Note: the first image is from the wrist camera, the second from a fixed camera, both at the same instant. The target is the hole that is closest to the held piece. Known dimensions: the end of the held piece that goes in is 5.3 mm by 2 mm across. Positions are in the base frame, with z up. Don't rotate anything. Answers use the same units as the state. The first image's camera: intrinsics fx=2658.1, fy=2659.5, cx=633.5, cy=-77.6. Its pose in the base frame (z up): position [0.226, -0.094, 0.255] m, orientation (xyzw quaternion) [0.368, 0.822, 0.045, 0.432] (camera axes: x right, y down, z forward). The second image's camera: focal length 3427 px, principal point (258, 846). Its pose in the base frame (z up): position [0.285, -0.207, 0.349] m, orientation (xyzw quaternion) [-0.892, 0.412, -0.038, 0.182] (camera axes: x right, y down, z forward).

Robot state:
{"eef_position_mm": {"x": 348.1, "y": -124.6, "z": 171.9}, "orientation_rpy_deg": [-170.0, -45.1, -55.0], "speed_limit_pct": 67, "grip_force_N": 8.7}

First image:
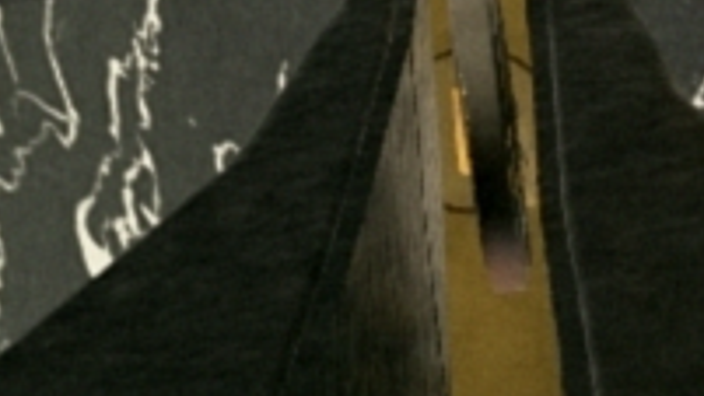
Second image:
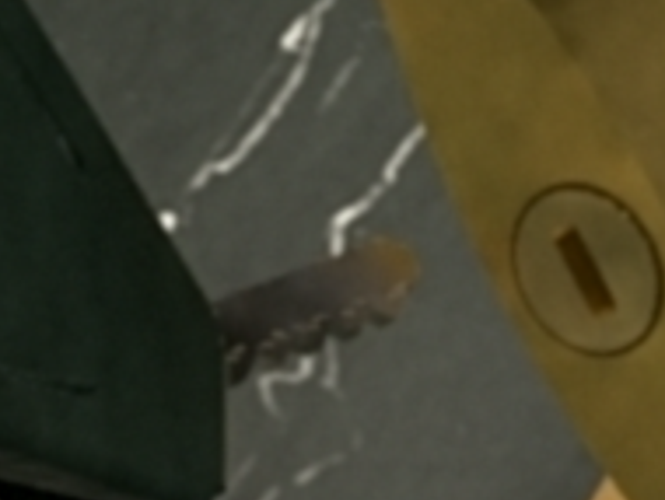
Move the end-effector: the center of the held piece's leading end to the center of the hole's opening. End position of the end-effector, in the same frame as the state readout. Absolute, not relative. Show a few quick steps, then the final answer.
Now at {"x": 348.1, "y": -124.6, "z": 171.9}
Move by {"x": 9.1, "y": -7.1, "z": -5.9}
x: 348.1 + 9.1 = 357.2
y: -124.6 - 7.1 = -131.7
z: 171.9 - 5.9 = 166.0
Answer: {"x": 357.2, "y": -131.7, "z": 166.0}
